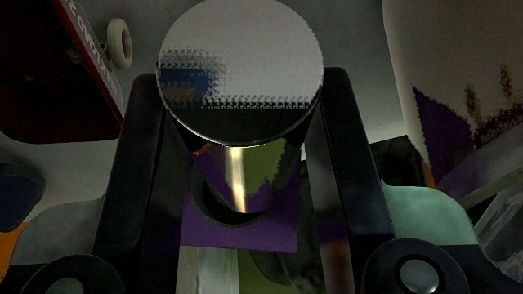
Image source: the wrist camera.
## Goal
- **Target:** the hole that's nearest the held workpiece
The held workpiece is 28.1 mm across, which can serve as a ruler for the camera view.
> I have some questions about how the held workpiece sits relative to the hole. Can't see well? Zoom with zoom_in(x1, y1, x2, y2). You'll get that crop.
zoom_in(160, 40, 380, 260)
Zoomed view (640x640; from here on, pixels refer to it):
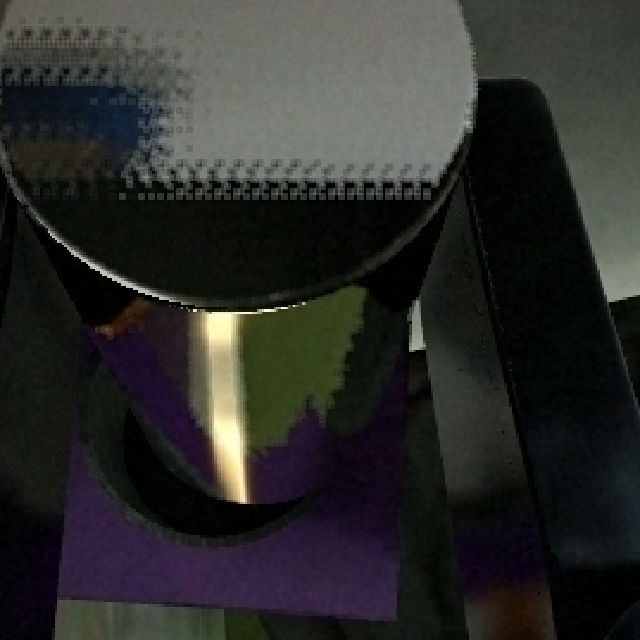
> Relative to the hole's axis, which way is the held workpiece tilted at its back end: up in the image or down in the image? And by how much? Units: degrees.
Up, 5 deg
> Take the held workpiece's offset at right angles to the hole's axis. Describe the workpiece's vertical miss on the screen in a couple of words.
Too far up
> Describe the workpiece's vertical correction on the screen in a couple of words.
Move it down
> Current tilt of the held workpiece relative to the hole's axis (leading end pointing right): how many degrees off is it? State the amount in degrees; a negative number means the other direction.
0
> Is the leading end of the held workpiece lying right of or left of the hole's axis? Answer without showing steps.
Right
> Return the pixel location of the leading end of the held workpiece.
(257, 381)
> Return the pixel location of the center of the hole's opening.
(213, 410)
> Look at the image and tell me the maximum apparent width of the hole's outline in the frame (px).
251 px
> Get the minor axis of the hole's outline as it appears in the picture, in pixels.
246 px
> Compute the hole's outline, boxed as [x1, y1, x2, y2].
[89, 288, 338, 536]
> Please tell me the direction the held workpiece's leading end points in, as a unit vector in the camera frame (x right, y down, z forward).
[-0.01, 0.27, 0.96]
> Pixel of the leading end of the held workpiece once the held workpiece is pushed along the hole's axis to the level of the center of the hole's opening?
(260, 403)
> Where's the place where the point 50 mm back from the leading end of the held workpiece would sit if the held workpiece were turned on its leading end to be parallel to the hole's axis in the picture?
(243, 289)
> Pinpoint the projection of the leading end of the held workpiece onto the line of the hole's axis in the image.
(203, 388)
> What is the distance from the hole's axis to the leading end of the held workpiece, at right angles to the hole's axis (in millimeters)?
6.1 mm
